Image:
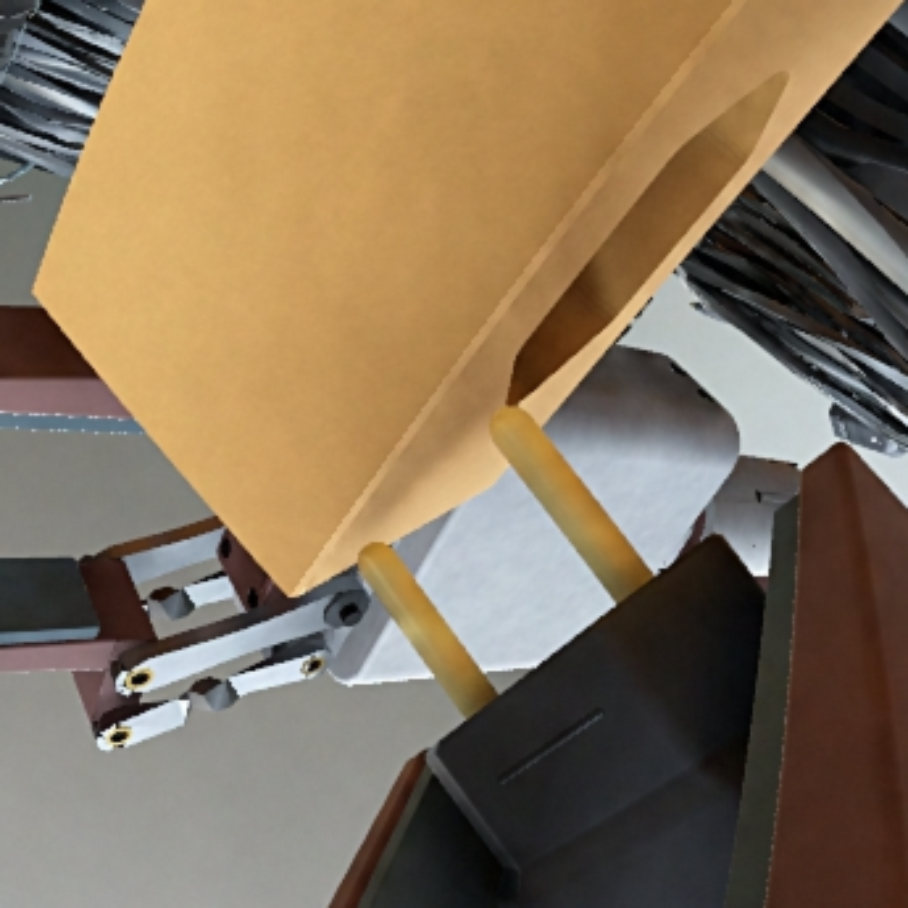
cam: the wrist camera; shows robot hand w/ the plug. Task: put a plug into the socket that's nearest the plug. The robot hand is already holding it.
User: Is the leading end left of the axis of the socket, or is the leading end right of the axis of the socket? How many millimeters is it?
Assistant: 27.9 mm left

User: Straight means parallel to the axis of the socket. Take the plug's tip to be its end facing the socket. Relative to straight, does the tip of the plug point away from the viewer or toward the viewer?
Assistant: away

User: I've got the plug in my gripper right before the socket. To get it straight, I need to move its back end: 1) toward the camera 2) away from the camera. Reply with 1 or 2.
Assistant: 2

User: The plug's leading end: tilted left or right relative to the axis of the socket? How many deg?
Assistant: 6° right
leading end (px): (428, 483)
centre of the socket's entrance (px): (640, 247)
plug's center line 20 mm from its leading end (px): (568, 670)
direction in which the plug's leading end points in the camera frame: [-0.59, -0.79, 0.16]
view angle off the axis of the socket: 77°
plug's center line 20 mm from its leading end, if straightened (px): (588, 653)
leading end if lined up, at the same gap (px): (659, 265)
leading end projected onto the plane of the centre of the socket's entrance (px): (411, 464)
